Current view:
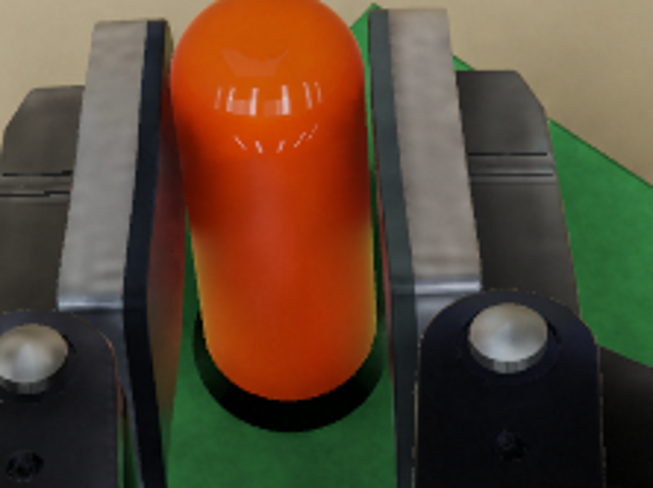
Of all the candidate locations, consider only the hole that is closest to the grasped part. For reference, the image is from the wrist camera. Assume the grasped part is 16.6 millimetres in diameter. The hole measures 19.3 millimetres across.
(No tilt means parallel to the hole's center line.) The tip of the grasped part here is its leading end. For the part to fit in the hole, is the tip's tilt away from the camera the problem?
No

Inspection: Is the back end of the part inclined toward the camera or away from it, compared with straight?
The back end is inclined 4° away from the camera.

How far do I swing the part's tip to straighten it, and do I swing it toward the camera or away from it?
4°, away from the camera
